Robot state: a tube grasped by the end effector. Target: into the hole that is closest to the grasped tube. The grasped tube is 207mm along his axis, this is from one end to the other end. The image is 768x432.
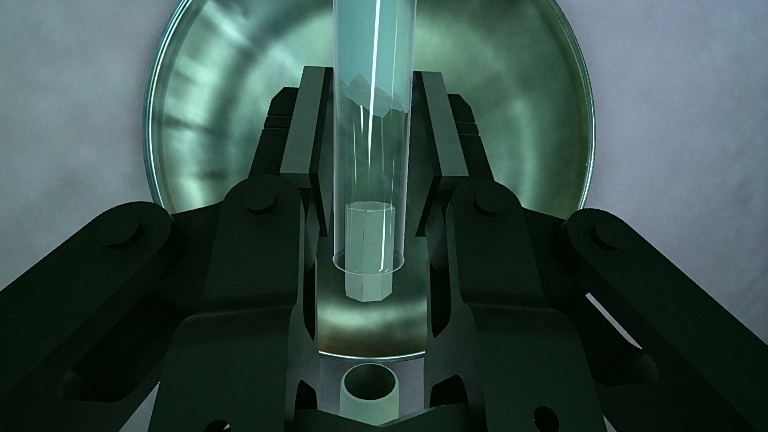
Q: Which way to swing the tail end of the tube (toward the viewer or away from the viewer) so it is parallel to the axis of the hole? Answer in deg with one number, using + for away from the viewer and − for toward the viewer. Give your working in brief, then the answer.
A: Leading end at [368, 289]
50 mm back along its center line: [372, 117]
If it were straight, that would be at [372, 119]
The difference has a component of 1.8 px toward the viewer
At about 0.53 px/mm, that's 1.8 / 0.53 = 3.4 mm
Its tail end leans asin(3.4 / 50) = 4° that way, so its leading end points away from the viewer
So: 4
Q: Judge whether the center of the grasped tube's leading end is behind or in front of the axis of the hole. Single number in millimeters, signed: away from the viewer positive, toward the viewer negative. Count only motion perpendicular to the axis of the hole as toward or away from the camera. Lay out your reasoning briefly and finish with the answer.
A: Leading end at [368, 289], hole at [370, 380]
Gap along the axis ≈ 28.9 mm
Pushed straight in, it lands at [365, 375]
Its miss has a component of 5.6 px away from the viewer
Scale that way ≈ 2.19 px/mm
Offset = 5.6 / 2.19 = 2.6 mm
So: 2.6
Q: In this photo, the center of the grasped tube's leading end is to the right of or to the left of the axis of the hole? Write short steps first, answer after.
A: Leading end at [368, 289], hole at [370, 380]
Gap along the axis ≈ 28.9 mm
Pushed straight in, it lands at [365, 375]
Its miss has a component of 4.3 px to the left
Scale that way ≈ 3.16 px/mm
Offset = 4.3 / 3.16 = 1.4 mm
So: Left
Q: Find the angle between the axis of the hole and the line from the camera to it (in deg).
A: 52°
